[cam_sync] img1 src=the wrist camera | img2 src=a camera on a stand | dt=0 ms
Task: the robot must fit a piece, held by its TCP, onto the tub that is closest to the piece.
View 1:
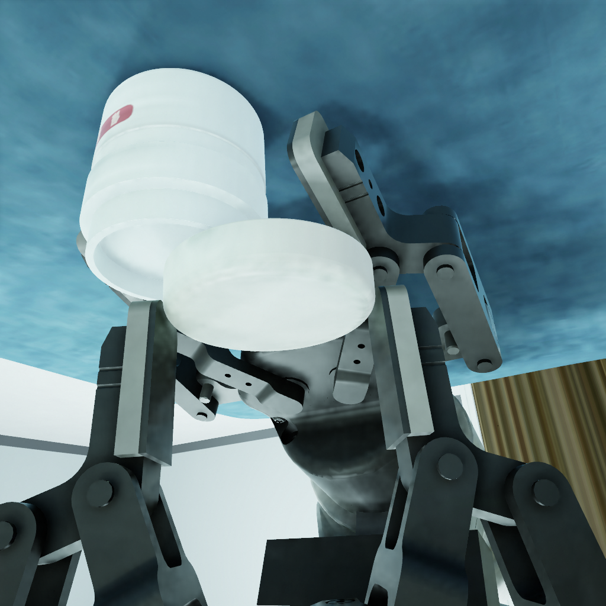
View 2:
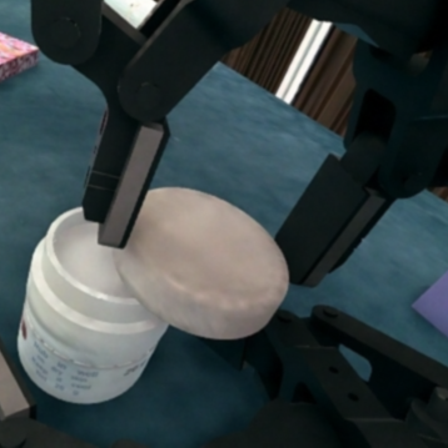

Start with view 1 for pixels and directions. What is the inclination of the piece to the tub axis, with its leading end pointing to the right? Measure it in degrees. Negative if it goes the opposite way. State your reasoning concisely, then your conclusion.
Leading end at (269, 277)
10 mm back along its center line: (271, 310)
If it were straight, that would be at (270, 310)
The difference has a component of 0.7 px to the right
At about 3.81 px/mm, that's 0.7 / 3.81 = 0.2 mm
Its back end leans asin(0.2 / 10) = 1° that way, so its leading end points to the left
So: -1

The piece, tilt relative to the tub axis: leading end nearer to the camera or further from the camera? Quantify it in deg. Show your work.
If it were straight, the piece would be seen about 61° from end-on
It's seen about 62° from end-on
Its back end leans 62 - 61 = 1° further from the camera, so its leading end points nearer to the camera
So: nearer, 1°
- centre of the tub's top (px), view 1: (175, 268)
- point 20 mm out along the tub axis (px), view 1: (169, 338)
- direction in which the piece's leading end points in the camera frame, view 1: [-0.06, -0.90, 0.42]
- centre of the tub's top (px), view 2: (118, 248)
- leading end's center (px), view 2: (195, 265)
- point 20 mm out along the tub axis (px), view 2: (137, 197)
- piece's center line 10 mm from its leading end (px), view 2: (207, 242)
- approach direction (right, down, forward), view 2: [-0.33, 0.80, 0.50]
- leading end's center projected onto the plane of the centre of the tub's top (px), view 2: (193, 269)
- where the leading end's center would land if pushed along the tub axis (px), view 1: (269, 271)
